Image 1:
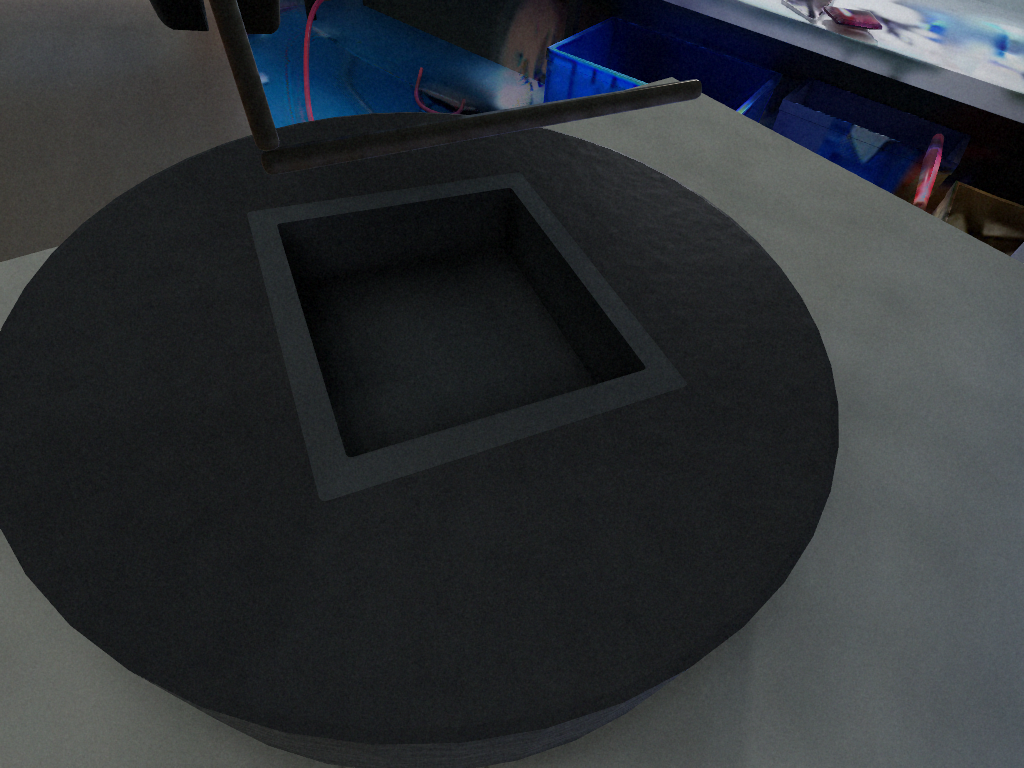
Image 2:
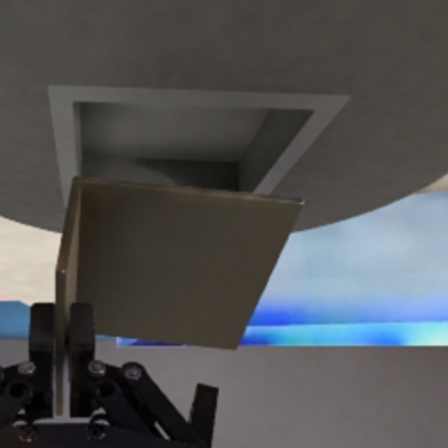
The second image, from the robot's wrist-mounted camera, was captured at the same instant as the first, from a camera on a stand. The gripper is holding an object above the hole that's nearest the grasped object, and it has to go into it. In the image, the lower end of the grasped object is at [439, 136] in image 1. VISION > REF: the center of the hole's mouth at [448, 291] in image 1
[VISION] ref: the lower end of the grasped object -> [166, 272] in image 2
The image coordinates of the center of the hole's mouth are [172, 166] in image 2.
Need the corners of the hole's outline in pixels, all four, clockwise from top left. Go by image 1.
[276, 223], [510, 187], [647, 368], [347, 458]
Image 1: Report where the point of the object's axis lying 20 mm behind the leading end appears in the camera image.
[418, 25]
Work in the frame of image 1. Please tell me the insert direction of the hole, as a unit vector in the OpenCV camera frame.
[-0.10, 0.63, 0.77]
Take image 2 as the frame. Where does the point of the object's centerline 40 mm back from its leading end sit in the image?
[167, 369]
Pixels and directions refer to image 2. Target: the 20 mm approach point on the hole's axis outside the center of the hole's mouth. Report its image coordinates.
[172, 215]
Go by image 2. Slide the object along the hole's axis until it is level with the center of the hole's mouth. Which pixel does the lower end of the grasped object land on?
[167, 165]
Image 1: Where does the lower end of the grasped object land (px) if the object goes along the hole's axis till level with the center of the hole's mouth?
[440, 291]
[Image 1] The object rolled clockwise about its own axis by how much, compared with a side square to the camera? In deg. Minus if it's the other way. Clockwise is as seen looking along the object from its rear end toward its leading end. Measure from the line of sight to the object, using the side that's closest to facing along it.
-15
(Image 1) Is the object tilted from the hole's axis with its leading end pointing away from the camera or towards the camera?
towards
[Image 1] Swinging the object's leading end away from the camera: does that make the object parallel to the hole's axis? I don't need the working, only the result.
yes
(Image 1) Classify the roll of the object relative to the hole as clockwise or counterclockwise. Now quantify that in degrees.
clockwise, 1°
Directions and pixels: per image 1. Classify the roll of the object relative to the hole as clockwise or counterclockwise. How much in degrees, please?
clockwise, 1°
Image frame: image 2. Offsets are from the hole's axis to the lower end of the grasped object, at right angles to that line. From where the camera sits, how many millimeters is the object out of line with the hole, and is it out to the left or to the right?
2 mm, to the left
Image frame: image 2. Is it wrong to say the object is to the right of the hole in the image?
Yes
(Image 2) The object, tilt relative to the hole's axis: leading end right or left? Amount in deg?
left, 1°
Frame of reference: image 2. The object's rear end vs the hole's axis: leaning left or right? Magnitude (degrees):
right, 1°
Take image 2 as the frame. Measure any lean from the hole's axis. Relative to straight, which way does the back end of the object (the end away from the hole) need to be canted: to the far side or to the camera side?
Far side
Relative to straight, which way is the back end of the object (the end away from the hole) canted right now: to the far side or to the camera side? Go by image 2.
Camera side
